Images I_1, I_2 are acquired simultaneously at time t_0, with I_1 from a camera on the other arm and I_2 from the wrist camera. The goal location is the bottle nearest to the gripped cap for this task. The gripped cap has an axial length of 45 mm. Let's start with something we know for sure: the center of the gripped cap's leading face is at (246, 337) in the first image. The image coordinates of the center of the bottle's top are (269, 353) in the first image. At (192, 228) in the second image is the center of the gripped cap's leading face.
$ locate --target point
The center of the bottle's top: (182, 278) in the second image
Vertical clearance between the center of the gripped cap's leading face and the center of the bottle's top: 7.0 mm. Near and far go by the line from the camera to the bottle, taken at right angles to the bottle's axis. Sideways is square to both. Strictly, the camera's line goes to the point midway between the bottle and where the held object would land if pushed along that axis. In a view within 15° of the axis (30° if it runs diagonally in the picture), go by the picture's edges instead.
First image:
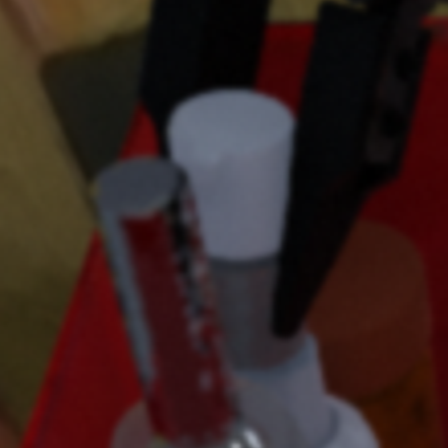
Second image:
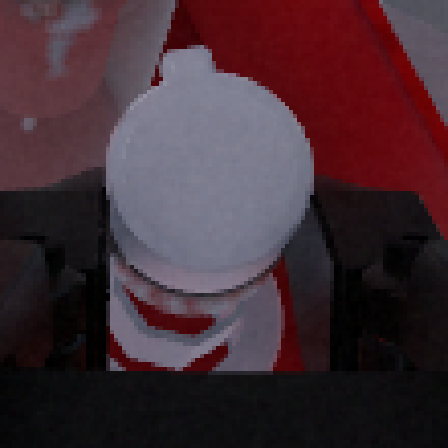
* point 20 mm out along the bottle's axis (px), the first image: (251, 265)
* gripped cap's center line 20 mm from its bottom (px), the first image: (240, 245)
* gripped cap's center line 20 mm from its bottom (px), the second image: (199, 204)
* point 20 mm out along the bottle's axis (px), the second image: (201, 243)
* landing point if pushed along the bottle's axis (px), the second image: (186, 240)
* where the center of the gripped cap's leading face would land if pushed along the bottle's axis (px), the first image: (253, 367)
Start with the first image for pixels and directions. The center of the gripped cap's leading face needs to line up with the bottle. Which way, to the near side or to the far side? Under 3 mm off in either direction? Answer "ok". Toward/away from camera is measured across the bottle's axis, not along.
far side
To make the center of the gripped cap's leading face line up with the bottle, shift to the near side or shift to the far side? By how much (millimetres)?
3.8 mm to the far side
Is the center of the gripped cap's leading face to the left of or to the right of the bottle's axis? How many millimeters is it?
4.1 mm left
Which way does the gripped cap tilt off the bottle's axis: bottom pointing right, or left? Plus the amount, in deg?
7.7° left
